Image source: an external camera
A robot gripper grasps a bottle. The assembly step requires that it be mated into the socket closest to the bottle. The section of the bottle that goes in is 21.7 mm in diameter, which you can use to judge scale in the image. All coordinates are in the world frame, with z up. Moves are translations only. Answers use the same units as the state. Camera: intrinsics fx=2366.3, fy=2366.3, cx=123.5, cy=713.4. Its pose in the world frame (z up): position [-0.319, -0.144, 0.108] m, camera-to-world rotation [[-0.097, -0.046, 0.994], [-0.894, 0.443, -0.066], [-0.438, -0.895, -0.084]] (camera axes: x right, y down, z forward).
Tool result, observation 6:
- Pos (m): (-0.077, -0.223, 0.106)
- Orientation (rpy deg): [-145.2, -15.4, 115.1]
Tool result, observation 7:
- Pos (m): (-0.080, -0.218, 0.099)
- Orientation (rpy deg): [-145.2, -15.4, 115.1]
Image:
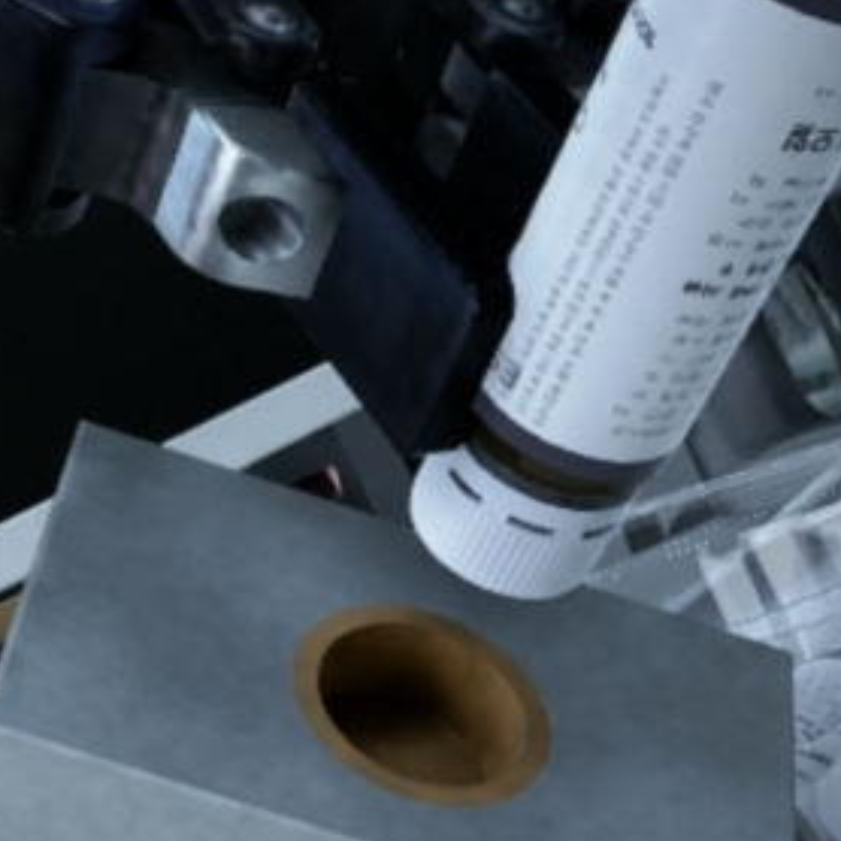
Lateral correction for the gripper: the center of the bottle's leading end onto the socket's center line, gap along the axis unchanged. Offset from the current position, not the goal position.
(-0.007, 0.006, -0.004)
